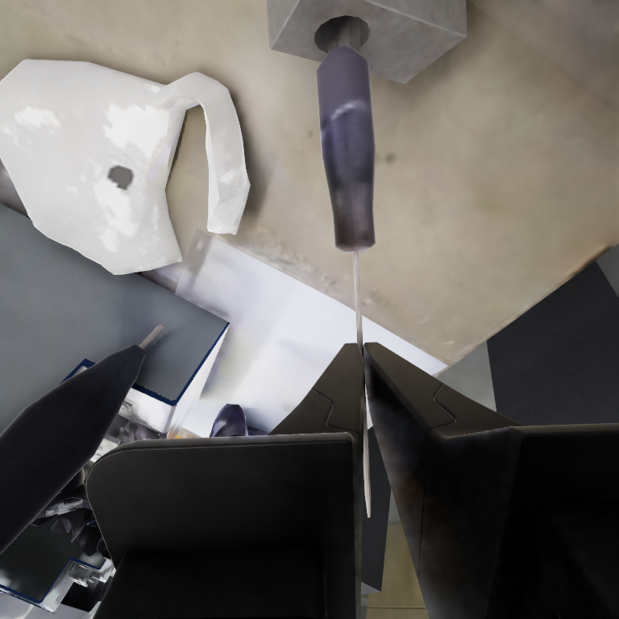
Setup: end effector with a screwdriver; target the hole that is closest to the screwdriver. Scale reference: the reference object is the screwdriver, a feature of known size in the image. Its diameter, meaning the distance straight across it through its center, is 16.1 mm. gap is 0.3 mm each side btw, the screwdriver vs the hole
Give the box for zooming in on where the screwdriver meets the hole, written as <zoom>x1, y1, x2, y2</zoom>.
<zoom>190, 0, 500, 310</zoom>
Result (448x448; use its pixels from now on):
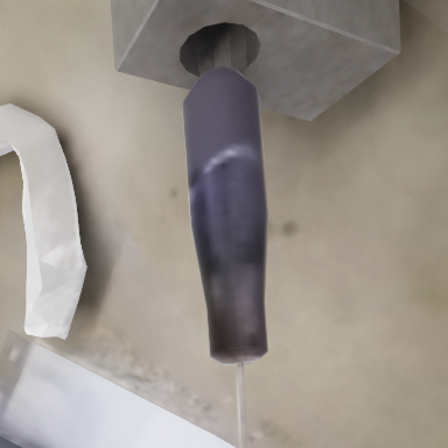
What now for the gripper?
Tilt the screwdriver's tail end 4 degrees away from the camera, pivoting on its leading end. Then push it straight in.
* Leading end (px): (219, 83)
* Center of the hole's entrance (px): (219, 52)
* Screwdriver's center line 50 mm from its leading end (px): (235, 325)
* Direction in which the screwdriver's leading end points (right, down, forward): [-0.07, -1.00, 0.01]
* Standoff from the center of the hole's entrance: 0.0062 m
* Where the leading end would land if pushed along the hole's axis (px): (217, 52)
